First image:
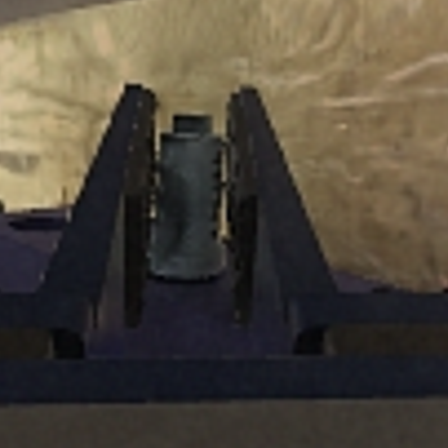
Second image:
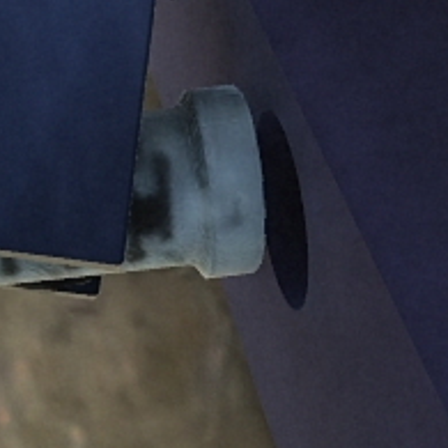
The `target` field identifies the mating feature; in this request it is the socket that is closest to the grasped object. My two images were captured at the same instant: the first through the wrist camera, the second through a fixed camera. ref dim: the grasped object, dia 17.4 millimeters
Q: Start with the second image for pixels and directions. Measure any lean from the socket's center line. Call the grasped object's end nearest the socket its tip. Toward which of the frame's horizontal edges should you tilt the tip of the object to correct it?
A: Toward the top edge
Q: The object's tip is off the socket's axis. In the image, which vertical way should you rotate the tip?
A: Up
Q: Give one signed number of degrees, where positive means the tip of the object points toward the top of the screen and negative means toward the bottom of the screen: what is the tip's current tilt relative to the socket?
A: -1.8
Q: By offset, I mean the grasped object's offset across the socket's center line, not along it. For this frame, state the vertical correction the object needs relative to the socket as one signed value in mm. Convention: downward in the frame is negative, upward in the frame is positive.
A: -3 mm
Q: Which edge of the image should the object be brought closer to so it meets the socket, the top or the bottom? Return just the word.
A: bottom
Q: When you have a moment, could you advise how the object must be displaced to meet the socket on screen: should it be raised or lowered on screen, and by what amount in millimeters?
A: Lowered, 3 mm
